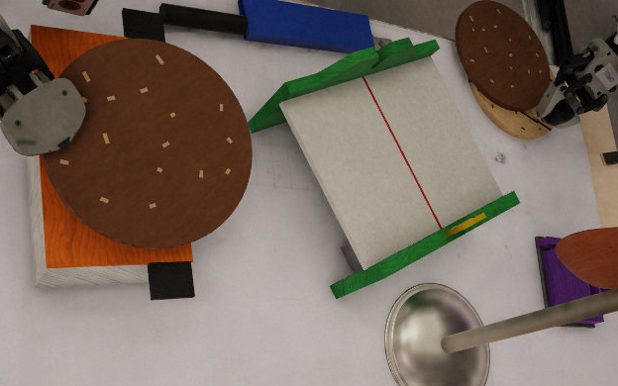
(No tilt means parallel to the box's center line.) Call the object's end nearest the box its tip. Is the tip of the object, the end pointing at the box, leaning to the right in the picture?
No
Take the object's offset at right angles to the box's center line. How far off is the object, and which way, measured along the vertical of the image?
10 mm toward the bottom
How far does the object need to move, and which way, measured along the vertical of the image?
10 mm toward the top
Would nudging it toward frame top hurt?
No
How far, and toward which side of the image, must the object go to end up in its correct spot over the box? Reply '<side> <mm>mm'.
left 24mm
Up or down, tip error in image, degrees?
Up 11°
